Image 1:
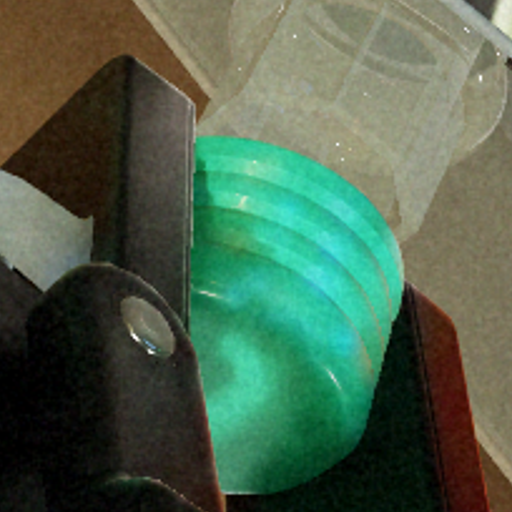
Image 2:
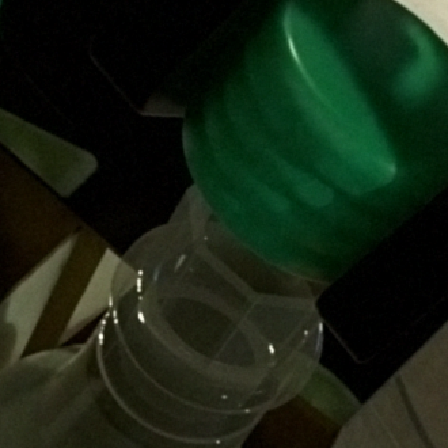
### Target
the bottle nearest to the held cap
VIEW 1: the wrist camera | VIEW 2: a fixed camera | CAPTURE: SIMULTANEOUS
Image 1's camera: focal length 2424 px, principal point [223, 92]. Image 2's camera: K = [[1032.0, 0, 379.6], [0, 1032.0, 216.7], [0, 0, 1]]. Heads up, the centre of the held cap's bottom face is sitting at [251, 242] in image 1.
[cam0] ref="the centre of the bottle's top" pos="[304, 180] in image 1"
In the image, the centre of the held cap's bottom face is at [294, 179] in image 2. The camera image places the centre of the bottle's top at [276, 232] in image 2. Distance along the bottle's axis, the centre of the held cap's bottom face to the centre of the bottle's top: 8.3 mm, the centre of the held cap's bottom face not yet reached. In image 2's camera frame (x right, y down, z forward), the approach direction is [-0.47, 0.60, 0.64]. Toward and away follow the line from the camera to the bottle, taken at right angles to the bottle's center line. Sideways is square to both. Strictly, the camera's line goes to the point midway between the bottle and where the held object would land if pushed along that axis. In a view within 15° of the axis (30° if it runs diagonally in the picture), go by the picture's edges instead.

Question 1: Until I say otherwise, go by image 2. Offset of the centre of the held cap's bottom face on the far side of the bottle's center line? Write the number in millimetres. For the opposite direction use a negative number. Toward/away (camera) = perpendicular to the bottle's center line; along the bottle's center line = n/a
-0.6
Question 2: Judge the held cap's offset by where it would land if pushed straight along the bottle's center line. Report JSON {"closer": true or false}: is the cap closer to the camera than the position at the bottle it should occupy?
{"closer": true}
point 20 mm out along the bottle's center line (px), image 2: [363, 106]
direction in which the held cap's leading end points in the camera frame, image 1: [0.25, -0.68, 0.69]
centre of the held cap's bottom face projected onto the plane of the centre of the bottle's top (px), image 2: [261, 227]
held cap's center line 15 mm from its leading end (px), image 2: [380, 84]
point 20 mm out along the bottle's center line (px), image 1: [217, 351]
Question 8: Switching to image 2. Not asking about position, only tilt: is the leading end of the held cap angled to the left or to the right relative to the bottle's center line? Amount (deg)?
left, 7 deg
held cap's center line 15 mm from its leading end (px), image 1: [205, 381]
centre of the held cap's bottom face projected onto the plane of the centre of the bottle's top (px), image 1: [286, 175]
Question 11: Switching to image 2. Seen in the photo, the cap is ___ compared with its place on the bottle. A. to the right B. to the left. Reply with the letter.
B
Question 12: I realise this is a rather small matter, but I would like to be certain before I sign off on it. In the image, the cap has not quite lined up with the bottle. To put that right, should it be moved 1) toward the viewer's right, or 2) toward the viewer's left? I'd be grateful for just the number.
1
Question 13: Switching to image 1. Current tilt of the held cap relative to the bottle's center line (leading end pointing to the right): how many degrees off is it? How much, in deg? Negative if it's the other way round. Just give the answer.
-7
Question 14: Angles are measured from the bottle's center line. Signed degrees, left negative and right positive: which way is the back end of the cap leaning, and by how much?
+7°
